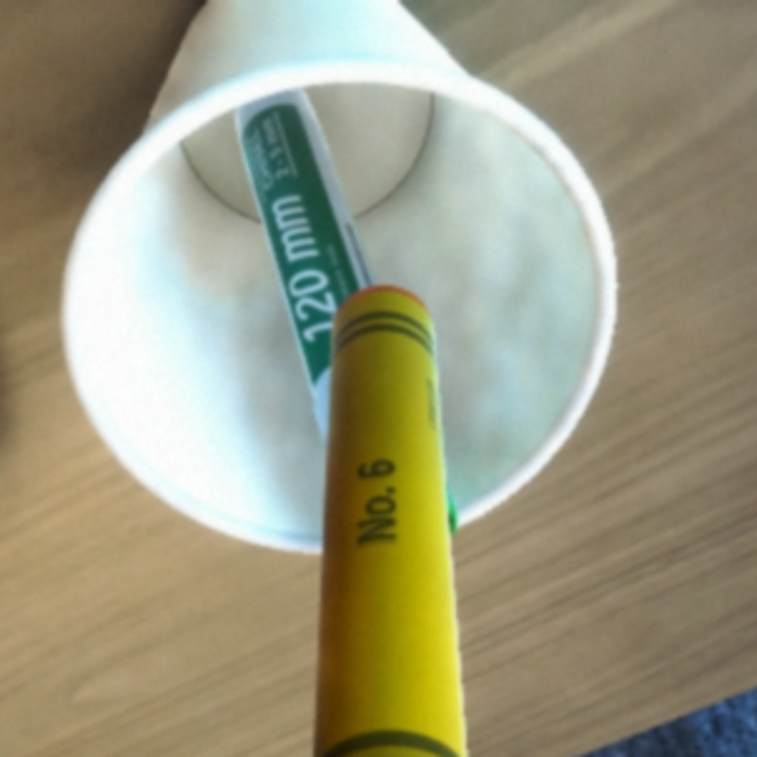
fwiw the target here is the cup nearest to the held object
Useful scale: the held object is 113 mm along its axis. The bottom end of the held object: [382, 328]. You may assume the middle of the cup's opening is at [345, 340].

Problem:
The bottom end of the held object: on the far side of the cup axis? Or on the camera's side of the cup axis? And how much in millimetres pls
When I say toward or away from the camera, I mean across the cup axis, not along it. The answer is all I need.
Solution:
camera's side, 2.5 mm
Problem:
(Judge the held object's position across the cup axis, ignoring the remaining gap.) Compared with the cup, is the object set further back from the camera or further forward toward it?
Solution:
Further forward
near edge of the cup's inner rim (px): [296, 87]
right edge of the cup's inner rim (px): [601, 291]
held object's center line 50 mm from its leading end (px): [385, 527]
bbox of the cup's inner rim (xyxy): [85, 85, 598, 539]
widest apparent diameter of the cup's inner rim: 513 px
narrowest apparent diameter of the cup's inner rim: 451 px
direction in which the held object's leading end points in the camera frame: [0.02, -0.63, 0.77]
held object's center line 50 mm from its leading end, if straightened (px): [423, 524]
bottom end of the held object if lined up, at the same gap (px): [347, 349]
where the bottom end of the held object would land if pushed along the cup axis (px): [380, 319]
